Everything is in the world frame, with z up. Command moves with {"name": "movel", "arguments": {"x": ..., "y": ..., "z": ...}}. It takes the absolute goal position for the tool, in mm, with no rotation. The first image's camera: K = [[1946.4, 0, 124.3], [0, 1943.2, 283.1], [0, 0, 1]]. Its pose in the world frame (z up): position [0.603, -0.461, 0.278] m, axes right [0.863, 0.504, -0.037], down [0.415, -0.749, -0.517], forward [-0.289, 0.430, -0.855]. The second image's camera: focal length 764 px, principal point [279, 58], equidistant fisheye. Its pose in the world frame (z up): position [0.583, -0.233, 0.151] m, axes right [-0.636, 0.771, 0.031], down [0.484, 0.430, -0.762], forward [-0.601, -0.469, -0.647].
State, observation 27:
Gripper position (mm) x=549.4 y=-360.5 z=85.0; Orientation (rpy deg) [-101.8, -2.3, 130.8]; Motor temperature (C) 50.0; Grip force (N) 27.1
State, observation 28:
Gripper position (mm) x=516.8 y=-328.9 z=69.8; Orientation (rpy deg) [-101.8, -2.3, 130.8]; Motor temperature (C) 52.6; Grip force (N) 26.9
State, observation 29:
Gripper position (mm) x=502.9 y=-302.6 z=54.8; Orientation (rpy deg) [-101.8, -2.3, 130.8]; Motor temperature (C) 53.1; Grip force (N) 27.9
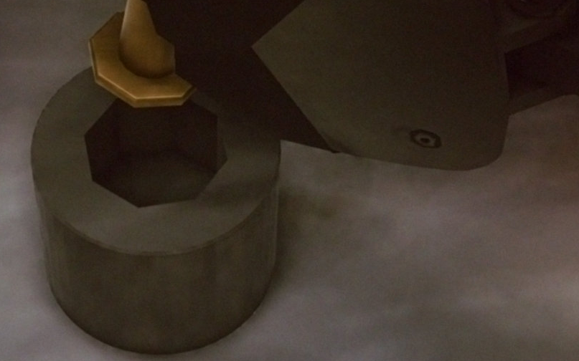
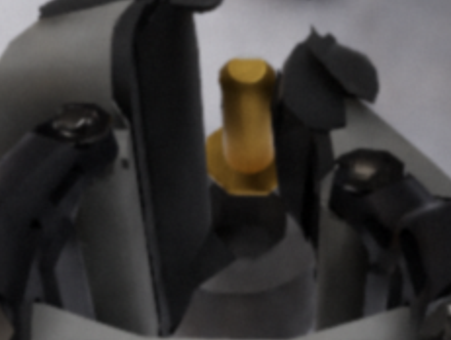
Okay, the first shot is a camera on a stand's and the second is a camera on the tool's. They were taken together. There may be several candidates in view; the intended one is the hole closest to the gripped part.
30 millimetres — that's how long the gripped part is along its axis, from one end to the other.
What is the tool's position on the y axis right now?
-302.6 mm
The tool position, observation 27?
x=549.4 y=-360.5 z=85.0
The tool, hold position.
{"name": "movel", "arguments": {"x": 502.9, "y": -302.6, "z": 54.8}}
